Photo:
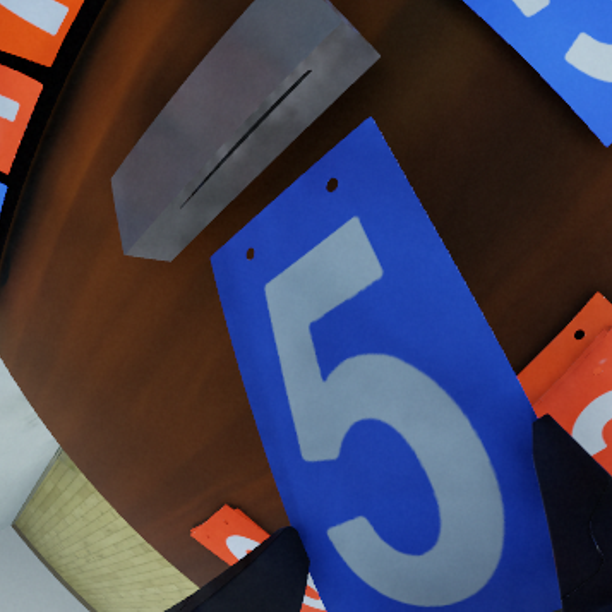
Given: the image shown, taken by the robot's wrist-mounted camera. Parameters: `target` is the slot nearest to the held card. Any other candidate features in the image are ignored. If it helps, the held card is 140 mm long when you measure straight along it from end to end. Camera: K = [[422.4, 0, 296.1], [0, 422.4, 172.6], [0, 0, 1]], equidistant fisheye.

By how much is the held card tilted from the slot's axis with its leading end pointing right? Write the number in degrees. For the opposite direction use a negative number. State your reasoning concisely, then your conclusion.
Leading end at (278, 194)
50 mm back along its center line: (334, 333)
If it were straight, that would be at (345, 331)
The difference has a component of 10.8 px left
At about 3.7 px/mm, that's 10.8 / 3.7 = 2.9 mm
Its back end leans asin(2.9 / 50) = 3° that way, so its leading end points right
So: 3
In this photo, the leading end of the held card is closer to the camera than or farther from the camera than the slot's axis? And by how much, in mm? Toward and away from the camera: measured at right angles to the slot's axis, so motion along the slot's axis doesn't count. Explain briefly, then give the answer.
Leading end at (278, 194), slot at (237, 144)
Gap along the axis ≈ 29.8 mm
Pushed straight in, it lands at (249, 132)
Its miss has a component of 6.7 px closer to the camera
Scale that way ≈ 1.77 px/mm
Offset = 6.7 / 1.77 = 3.8 mm
So: closer, 3.8 mm
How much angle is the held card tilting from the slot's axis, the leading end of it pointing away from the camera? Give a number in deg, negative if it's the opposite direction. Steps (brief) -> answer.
If it were straight, the held card would be seen about 58° from end-on
It's seen about 53° from end-on
Its back end leans 58 - 53 = 5° closer to the camera, so its leading end points farther from the camera
So: 5
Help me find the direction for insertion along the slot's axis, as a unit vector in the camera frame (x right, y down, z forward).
[-0.39, -0.73, 0.56]
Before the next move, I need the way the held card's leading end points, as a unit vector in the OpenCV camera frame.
[-0.32, -0.71, 0.62]
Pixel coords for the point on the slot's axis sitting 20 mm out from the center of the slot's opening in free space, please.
(255, 185)
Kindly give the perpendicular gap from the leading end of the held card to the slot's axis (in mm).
7.1 mm
